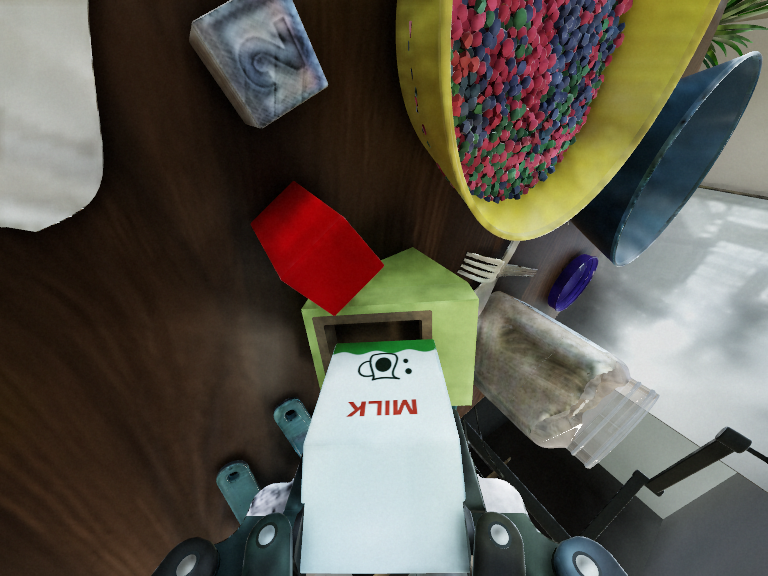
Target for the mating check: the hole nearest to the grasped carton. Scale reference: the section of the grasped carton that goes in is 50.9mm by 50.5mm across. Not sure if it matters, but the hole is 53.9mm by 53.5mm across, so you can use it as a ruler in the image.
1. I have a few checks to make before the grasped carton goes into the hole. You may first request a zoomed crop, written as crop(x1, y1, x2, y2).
crop(150, 156, 570, 576)
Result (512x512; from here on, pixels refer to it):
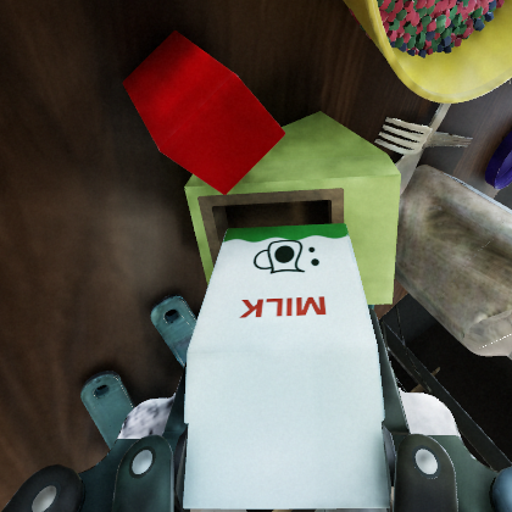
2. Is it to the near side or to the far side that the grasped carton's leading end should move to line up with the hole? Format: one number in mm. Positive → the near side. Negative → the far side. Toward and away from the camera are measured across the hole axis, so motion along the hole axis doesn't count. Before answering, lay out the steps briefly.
Leading end at [290, 270], hole at [276, 251]
Gap along the axis ≈ 9.9 mm
Pushed straight in, it lands at [290, 255]
Its miss has a component of 3.5 px to the far side
Scale that way ≈ 1.67 px/mm
Offset = 3.5 / 1.67 = 2.1 mm
Answer: 2.1
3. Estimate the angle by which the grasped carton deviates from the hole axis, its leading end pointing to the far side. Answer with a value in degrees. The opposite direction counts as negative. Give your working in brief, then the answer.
Leading end at [290, 270]
50 mm back along its center line: [287, 389]
If it were straight, that would be at [287, 387]
The difference has a component of 2.3 px to the far side
At about 2.03 px/mm, that's 2.3 / 2.03 = 1.1 mm
Its rear end leans asin(1.1 / 50) = 1° that way, so its leading end points to the near side
Answer: -1
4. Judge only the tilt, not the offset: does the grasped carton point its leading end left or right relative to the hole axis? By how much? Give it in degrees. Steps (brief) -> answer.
Leading end at [290, 270]
50 mm back along its center line: [287, 389]
If it were straight, that would be at [287, 387]
The difference has a component of 0.3 px right
At about 3.24 px/mm, that's 0.3 / 3.24 = 0.1 mm
Its rear end leans asin(0.1 / 50) = 0° that way
Answer: 0°
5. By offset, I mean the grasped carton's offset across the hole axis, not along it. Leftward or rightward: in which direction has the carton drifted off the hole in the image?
Rightward
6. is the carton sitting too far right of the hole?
yes
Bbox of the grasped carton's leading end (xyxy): [226, 221, 346, 312]
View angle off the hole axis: 40°
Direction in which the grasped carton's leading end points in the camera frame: [0.03, -0.43, 0.90]
